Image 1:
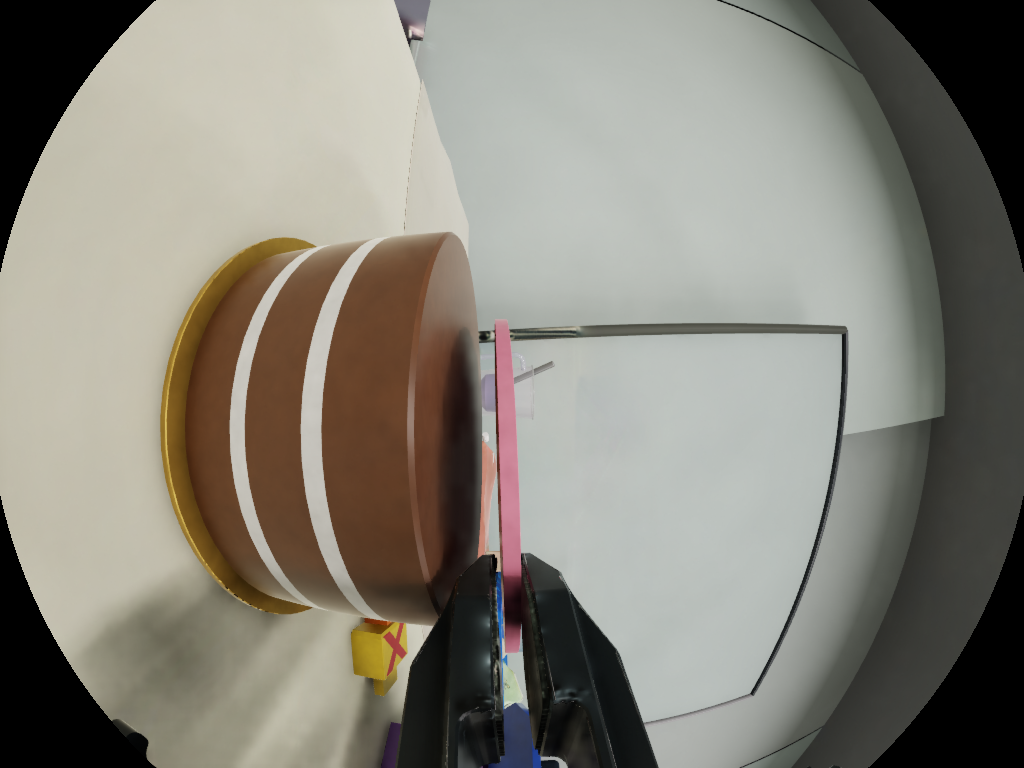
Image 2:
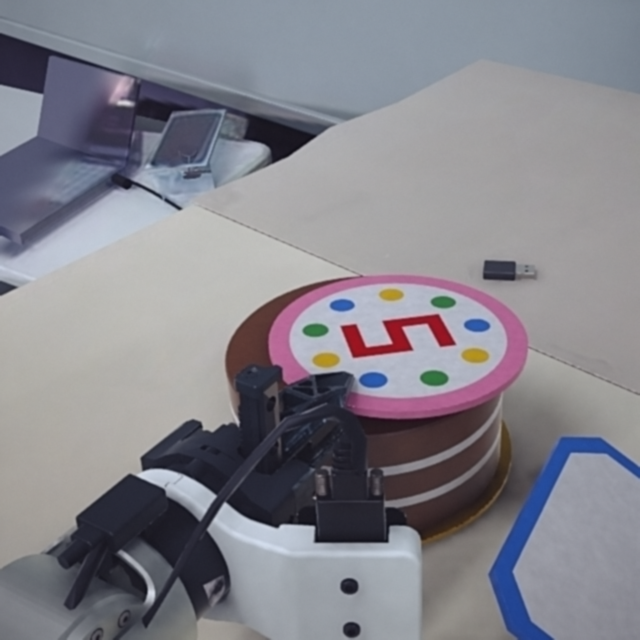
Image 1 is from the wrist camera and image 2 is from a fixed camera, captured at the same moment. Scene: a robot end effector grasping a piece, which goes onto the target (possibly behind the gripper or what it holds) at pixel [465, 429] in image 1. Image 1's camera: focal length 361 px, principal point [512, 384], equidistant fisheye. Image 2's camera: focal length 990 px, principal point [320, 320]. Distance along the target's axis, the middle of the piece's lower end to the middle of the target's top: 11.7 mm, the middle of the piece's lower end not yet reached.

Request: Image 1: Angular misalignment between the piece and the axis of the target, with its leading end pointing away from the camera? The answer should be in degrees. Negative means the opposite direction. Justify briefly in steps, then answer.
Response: If it were straight, the piece would be seen about 87° from end-on
It's seen about 90° from end-on
Its back end leans 90 - 87 = 3° farther from the camera, so its leading end points closer to the camera
Answer: -3
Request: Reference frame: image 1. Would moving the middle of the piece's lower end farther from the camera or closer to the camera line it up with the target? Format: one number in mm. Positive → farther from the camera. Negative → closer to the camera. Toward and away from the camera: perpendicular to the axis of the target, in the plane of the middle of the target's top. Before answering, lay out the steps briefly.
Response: Image 1: leading end at [498, 486], target at [465, 429]
Image 2: leading end at [397, 342], target at [363, 346]
Let g be the gap along the axis, d the offset away from image 1's camera, and s the offset downward in image 1
s ≈ 21.3 mm
In image 1 it looks 12.1 mm out along the axis: 0.99 g + 0.14 d - 0.01 s = 12.1
In image 2 it looks 16.5 mm across the axis (right is positive): 0.84 d + 0.55 s = 16.5
Solving: g = 11.6 mm, d = 5.7 mm
Answer: -5.7
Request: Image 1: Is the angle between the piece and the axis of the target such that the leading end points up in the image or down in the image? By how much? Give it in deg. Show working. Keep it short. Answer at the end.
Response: Leading end at [498, 486]
10 mm back along its center line: [524, 485]
If it were straight, that would be at [524, 486]
The difference has a component of 0.5 px up in the image
At about 2.59 px/mm, that's 0.5 / 2.59 = 0.2 mm
Its back end leans asin(0.2 / 10) = 1° that way, so its leading end points down in the image
Answer: down, 1 degree
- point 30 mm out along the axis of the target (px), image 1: [546, 428]
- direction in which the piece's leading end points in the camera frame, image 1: [-1.00, 0.02, -0.05]
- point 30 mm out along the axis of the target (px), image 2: [360, 296]
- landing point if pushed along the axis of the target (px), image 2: [397, 361]
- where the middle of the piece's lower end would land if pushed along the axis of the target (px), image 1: [467, 486]
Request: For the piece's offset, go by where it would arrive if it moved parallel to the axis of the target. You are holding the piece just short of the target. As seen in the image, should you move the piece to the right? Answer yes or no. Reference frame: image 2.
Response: No
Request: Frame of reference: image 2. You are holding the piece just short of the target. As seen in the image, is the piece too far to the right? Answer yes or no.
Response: Yes
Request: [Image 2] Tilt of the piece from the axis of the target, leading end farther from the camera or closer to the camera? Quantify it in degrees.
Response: closer, 3 degrees
